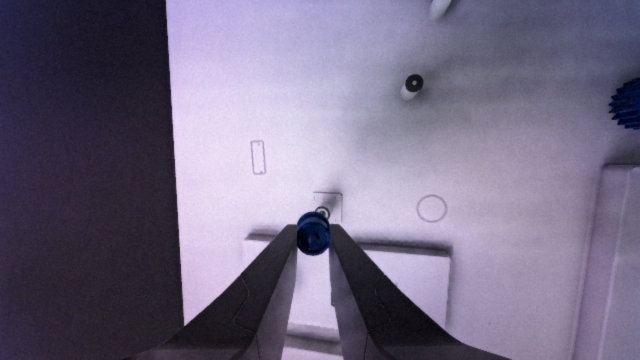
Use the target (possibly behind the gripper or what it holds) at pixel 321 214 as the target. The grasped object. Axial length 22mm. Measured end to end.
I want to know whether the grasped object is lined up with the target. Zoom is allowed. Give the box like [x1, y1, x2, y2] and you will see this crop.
[250, 180, 350, 280]
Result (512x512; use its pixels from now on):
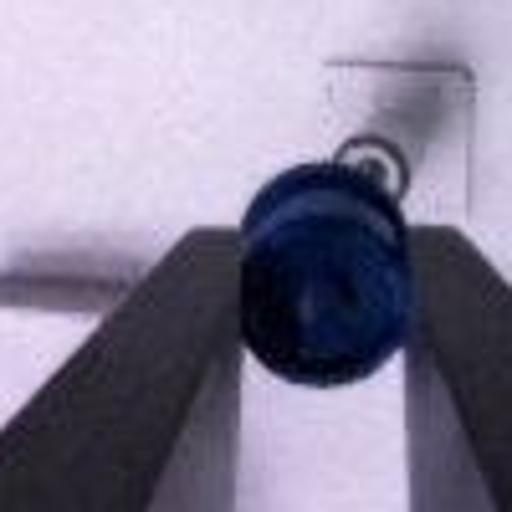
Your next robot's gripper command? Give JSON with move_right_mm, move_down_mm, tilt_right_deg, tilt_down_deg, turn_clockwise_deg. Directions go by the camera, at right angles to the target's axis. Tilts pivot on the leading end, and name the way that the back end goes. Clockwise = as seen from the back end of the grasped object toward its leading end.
{"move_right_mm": 0.1, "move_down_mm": -0.5, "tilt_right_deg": -12, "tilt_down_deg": 0, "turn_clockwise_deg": 0}
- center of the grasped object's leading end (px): [323, 242]
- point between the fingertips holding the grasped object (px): [307, 281]
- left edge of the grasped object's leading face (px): [238, 243]
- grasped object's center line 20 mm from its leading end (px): [323, 329]
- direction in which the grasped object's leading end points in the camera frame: [-0.03, -0.11, 0.99]
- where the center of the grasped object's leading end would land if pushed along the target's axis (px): [366, 183]
